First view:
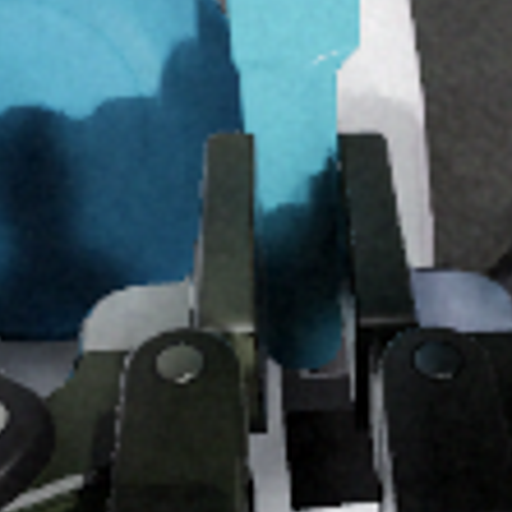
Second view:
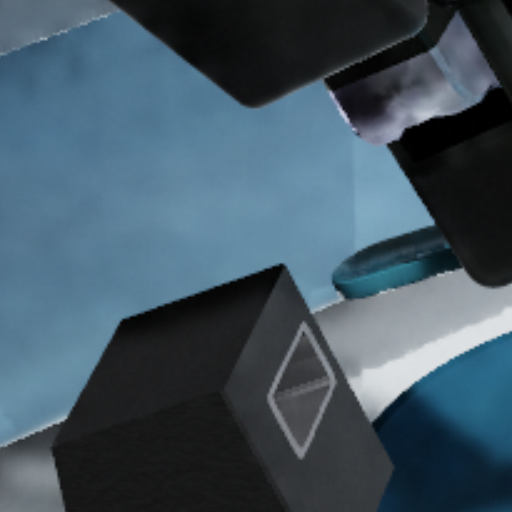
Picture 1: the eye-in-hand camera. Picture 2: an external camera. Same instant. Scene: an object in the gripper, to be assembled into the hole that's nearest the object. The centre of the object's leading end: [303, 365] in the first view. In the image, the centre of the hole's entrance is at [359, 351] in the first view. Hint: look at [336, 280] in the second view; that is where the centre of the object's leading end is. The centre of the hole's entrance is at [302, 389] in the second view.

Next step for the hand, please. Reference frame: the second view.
Twist the object 4° anticlockwise, as seen from its rear end. Move the object 12.6 mm toward the bottom of the picture and 5.6 mm nearer to the camera. Then push it straight in.

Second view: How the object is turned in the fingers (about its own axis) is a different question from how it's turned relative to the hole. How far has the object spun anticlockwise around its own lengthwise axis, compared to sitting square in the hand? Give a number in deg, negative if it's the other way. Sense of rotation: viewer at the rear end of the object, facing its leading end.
-3
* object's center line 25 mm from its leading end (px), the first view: [296, 244]
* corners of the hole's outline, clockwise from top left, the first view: [305, 339], [407, 329], [414, 364], [308, 374]
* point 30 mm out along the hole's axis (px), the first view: [355, 218]
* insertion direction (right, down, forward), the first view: [0.00, 0.79, 0.61]
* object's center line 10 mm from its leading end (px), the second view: [400, 260]
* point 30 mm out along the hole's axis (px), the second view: [496, 324]
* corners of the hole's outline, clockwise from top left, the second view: [303, 329], [332, 382], [301, 451], [271, 397]
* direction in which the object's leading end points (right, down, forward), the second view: [-0.87, 0.27, 0.40]
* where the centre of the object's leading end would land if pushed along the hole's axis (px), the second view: [289, 297]
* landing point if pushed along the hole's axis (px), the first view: [305, 396]

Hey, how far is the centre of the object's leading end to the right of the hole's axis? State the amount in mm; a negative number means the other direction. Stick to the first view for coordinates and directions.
-9.6

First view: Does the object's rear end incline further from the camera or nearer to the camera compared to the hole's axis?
further

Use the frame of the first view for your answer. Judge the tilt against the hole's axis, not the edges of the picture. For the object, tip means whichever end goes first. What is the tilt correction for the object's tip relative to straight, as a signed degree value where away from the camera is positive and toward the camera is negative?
+2°
